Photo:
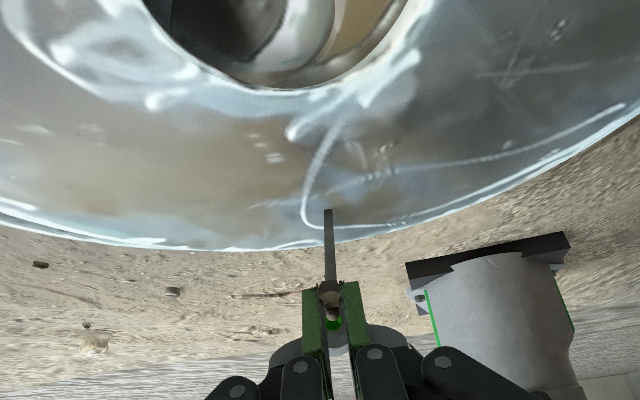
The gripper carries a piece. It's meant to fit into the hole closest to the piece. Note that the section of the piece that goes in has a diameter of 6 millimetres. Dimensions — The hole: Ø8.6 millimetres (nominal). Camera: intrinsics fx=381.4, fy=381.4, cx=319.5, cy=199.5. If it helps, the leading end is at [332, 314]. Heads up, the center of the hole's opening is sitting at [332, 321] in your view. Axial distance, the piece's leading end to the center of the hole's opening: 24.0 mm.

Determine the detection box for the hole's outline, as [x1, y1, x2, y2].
[324, 313, 340, 330]
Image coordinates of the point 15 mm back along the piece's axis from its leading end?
[331, 301]
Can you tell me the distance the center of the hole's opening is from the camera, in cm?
20.4 cm
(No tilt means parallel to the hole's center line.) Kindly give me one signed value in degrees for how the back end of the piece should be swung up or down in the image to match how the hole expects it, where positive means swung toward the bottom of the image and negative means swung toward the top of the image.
+8.2°
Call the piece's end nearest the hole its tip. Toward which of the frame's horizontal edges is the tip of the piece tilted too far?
Toward the bottom edge
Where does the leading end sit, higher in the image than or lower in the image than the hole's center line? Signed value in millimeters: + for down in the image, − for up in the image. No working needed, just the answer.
2
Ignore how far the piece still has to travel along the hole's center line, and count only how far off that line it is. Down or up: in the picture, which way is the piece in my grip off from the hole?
down
